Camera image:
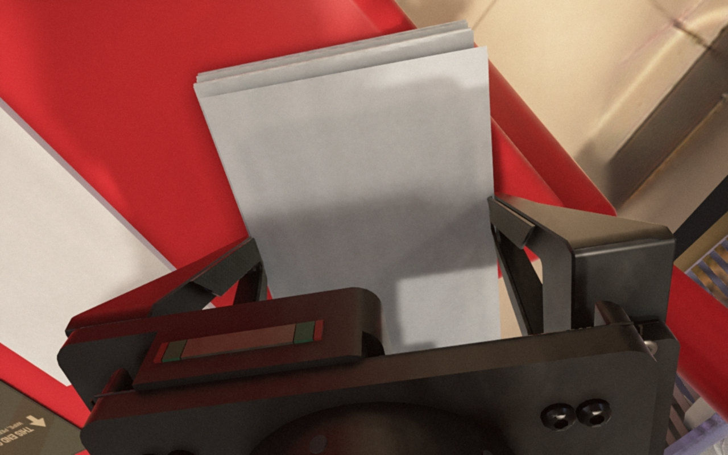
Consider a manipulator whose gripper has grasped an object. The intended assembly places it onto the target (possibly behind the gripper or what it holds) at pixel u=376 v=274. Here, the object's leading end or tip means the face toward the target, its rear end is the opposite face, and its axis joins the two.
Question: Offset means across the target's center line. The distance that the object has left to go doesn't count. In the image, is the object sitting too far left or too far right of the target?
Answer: Right

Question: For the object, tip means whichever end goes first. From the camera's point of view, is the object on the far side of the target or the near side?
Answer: The far side

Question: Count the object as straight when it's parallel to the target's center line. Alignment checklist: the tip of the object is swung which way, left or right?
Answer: right

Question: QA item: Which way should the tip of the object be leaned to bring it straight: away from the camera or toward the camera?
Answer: The tip should be leaned 3° toward the camera.

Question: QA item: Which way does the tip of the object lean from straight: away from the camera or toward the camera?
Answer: The tip leans 3° away from the camera.
